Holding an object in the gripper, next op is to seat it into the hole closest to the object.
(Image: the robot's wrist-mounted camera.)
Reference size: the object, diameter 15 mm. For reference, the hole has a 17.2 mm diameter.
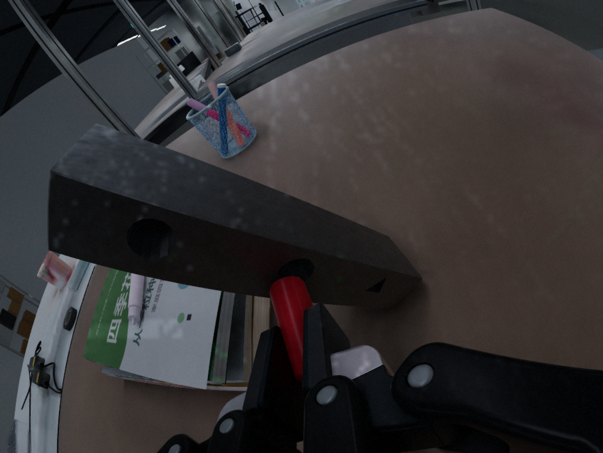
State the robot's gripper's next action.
Swing the object's rear end 3.2 deg right, pivoting on its leading end. Shift the object 6 mm right. Then slide it straight in.
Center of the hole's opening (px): [295, 272]
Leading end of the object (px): [286, 286]
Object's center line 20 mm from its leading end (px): [300, 327]
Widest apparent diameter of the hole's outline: 40 px
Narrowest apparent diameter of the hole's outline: 24 px
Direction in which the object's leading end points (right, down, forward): [-0.29, -0.64, 0.71]
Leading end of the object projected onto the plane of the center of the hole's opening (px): [283, 278]
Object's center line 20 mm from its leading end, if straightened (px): [302, 326]
